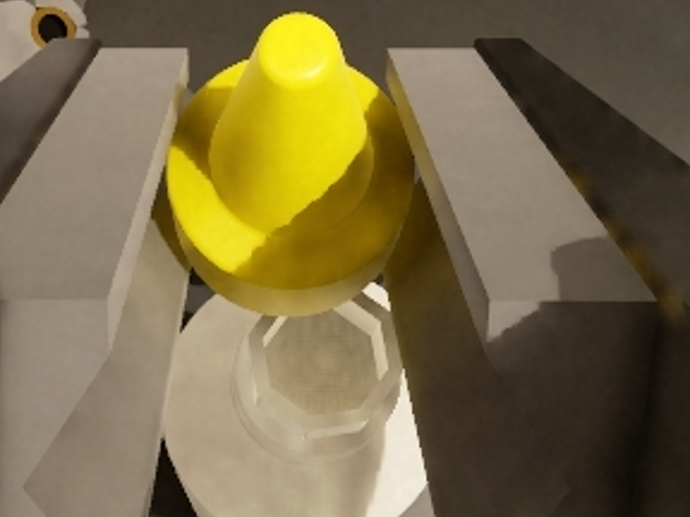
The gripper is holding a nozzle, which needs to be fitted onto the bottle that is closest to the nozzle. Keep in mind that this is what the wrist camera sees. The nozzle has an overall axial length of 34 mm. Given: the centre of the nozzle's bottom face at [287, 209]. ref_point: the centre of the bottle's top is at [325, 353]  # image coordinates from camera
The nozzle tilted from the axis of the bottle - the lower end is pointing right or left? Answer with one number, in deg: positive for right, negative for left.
1
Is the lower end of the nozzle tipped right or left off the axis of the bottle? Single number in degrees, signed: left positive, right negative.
-1
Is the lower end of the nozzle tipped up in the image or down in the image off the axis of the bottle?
down
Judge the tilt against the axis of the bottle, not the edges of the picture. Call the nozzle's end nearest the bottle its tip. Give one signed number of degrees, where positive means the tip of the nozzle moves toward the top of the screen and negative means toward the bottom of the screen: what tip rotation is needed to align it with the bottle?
2
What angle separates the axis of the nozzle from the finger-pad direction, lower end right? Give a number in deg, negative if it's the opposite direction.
-1
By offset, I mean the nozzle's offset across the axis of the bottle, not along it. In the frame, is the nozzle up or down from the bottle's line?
It's up from the line in the frame.
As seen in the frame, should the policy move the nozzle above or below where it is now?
Below
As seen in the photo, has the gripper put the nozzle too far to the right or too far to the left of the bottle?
It has put it too far to the left.
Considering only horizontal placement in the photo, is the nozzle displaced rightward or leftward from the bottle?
It's displaced leftward.
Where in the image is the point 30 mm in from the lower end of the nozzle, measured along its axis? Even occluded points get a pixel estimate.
[297, 72]
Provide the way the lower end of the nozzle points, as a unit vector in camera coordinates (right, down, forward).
[0.00, 0.19, 0.98]
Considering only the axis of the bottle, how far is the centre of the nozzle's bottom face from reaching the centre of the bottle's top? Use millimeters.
Can't tell exactly from nearly end-on: about 11 to 25 mm. A side view would help.
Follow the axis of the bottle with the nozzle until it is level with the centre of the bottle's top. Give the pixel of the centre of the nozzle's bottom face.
[281, 248]
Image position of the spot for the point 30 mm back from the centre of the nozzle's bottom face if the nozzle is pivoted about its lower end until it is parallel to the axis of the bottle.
[307, 86]
